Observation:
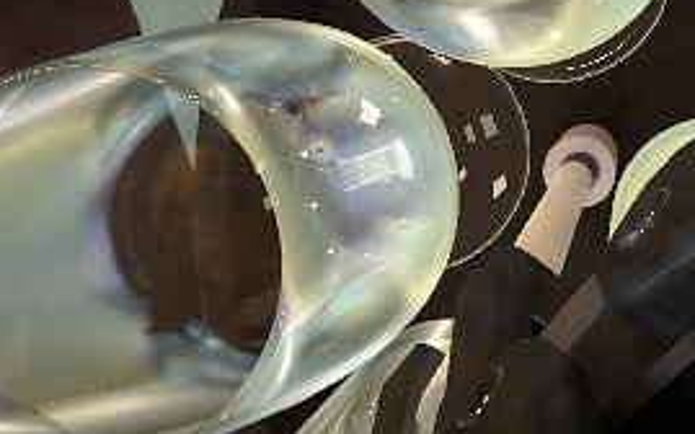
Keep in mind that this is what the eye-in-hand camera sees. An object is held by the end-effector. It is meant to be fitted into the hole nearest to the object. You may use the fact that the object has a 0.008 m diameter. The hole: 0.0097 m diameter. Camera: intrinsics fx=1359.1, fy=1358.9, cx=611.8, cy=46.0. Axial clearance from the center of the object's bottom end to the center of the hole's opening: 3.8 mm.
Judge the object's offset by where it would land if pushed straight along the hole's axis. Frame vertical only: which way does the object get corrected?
Toward the top
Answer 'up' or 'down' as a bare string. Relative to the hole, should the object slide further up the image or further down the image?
up
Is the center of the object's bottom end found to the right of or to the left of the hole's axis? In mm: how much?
Left, 1 mm
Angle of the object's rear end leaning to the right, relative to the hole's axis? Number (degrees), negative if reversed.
-0.5
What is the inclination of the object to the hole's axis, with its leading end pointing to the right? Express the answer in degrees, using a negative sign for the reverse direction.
0.5
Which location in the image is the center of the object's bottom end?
x=574, y=178
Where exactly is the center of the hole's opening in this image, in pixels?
x=579, y=171
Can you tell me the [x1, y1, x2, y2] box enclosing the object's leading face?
[557, 161, 591, 195]
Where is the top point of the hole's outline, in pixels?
x=579, y=151
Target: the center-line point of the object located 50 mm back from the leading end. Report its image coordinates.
x=562, y=204
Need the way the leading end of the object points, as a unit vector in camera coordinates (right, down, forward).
[0.02, -0.01, 1.00]
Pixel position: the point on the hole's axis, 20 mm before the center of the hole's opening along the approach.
x=576, y=179
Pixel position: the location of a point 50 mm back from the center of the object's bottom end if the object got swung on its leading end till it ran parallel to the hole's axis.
x=564, y=200
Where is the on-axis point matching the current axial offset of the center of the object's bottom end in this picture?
x=579, y=173
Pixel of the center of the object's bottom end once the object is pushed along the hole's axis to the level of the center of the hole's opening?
x=575, y=176
